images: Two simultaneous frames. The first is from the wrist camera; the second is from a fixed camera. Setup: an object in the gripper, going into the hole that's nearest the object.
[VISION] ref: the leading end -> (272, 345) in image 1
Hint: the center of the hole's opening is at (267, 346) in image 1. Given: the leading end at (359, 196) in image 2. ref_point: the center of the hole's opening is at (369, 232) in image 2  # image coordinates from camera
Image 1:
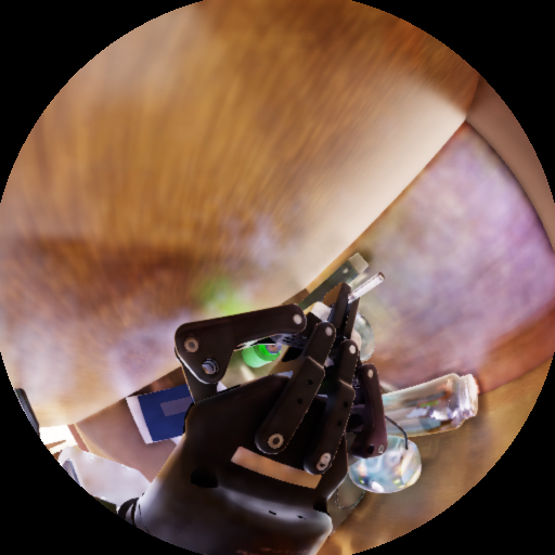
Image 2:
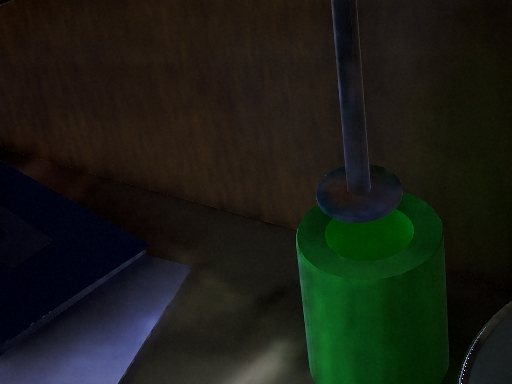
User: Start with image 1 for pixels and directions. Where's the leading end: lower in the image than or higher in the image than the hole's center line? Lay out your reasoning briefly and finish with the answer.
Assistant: Leading end at (272, 345), hole at (267, 346)
Gap along the axis ≈ 11.6 mm
Pushed straight in, it lands at (268, 348)
Its miss has a component of 1.6 px down in the image
Scale that way ≈ 0.87 px/mm
Offset = 1.6 / 0.87 = 1.8 mm
Answer: lower
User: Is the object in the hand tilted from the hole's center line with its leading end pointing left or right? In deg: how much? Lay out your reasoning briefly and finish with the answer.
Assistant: Leading end at (272, 345)
50 mm back along its center line: (299, 330)
If it were straight, that would be at (298, 329)
The difference has a component of 1.4 px right
At about 1.03 px/mm, that's 1.4 / 1.03 = 1.4 mm
Its back end leans asin(1.4 / 50) = 2° that way, so its leading end points left
Answer: 2° left
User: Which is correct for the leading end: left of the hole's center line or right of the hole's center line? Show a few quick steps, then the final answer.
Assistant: Leading end at (272, 345), hole at (267, 346)
Gap along the axis ≈ 11.6 mm
Pushed straight in, it lands at (268, 348)
Its miss has a component of 0.8 px right
Scale that way ≈ 0.85 px/mm
Offset = 0.8 / 0.85 = 0.9 mm
Answer: right
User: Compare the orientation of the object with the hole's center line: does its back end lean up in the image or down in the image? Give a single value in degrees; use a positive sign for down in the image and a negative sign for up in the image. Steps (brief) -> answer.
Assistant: Leading end at (272, 345)
50 mm back along its center line: (299, 330)
If it were straight, that would be at (298, 329)
The difference has a component of 0.5 px down in the image
At about 1.1 px/mm, that's 0.5 / 1.1 = 0.5 mm
Its back end leans asin(0.5 / 50) = 1° that way, so its leading end points up in the image
Answer: 1
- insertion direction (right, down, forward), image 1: [-0.44, 0.54, 0.71]
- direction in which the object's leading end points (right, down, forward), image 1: [-0.47, 0.53, 0.71]
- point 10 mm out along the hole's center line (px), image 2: (366, 197)
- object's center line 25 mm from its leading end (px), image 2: (352, 105)
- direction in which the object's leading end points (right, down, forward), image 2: [0.10, 0.77, 0.63]
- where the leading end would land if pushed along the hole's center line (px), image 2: (362, 236)
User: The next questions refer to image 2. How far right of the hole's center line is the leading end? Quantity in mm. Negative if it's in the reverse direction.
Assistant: -1.5
